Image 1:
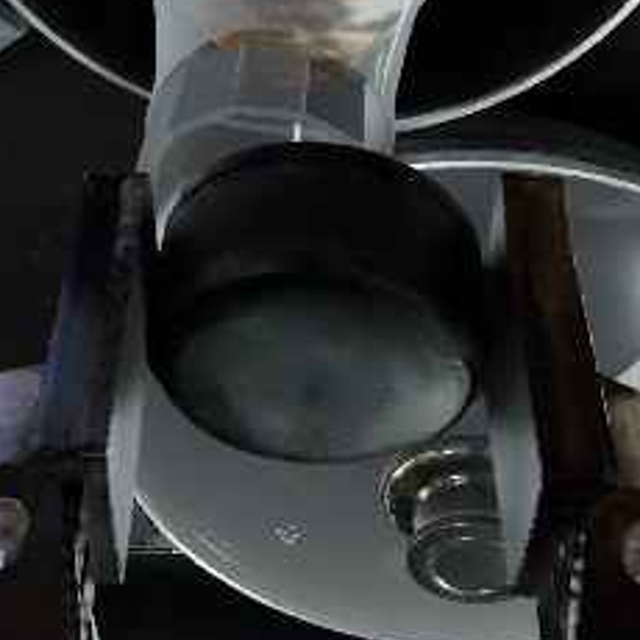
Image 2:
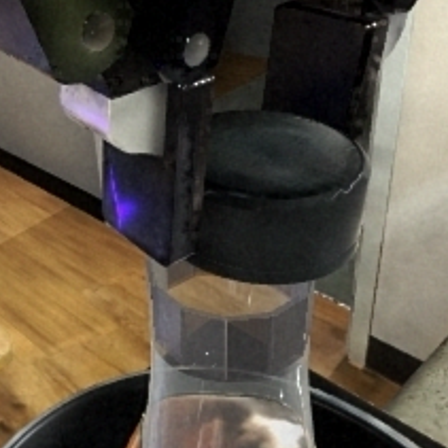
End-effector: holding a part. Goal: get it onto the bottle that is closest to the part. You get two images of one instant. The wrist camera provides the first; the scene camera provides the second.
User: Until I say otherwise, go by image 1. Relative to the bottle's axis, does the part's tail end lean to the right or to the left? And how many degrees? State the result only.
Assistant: right, 1 degree
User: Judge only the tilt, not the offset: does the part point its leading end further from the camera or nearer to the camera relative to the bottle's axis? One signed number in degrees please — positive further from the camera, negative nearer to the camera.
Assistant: -4
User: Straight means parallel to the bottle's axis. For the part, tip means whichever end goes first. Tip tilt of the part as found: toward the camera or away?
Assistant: As found, the tip is tilted 4° toward the camera.
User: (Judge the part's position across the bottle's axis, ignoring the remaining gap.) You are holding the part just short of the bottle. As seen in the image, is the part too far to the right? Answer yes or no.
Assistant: Yes
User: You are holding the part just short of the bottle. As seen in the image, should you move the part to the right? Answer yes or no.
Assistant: No
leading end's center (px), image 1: (322, 245)
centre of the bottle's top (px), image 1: (262, 210)
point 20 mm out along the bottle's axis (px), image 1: (247, 328)
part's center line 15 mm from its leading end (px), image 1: (318, 345)
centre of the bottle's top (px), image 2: (226, 265)
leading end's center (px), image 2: (254, 226)
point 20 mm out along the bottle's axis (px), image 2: (226, 184)
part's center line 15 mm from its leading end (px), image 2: (260, 167)
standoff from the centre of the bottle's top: 6.0 mm
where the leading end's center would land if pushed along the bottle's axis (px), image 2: (253, 249)
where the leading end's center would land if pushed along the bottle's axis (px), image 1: (324, 213)
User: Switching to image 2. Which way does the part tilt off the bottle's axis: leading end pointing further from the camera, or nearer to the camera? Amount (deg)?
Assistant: further, 2 degrees
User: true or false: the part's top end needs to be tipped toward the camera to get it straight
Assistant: false
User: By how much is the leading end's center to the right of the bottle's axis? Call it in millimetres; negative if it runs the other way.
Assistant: +5.4
